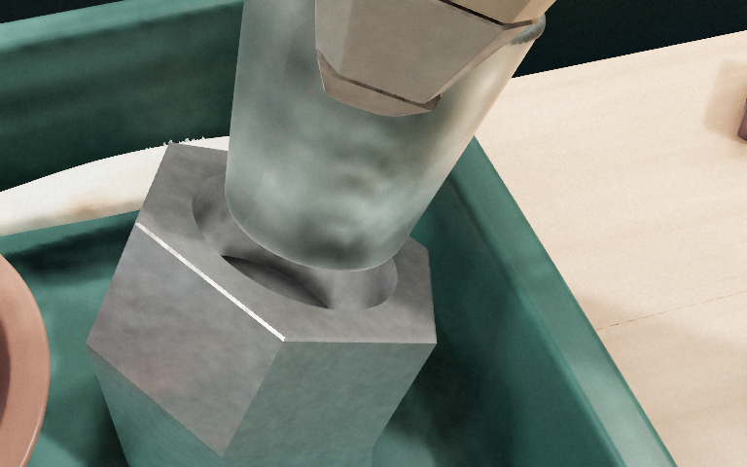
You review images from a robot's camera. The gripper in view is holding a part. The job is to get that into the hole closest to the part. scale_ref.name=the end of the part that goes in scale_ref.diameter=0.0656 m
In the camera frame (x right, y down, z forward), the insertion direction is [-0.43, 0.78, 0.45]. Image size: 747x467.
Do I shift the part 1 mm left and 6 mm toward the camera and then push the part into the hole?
Not yet. Swing the part's back end 6.3° right and 5.6° away from the camera, pivoting on its leading end. Then make that move, and slide it straight in.
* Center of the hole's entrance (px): (298, 236)
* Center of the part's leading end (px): (313, 216)
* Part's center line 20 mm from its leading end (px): (333, 160)
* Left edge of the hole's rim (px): (196, 185)
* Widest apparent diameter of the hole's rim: 223 px
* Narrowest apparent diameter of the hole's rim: 108 px
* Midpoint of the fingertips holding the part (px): (397, 99)
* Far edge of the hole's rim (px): (320, 193)
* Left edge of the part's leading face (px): (228, 182)
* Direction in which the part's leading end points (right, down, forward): [-0.31, 0.78, 0.53]
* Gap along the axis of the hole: 5 mm
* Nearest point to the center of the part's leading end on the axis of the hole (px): (305, 222)
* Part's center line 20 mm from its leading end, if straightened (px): (341, 161)
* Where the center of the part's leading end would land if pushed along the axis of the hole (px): (306, 230)
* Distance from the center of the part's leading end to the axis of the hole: 6 mm
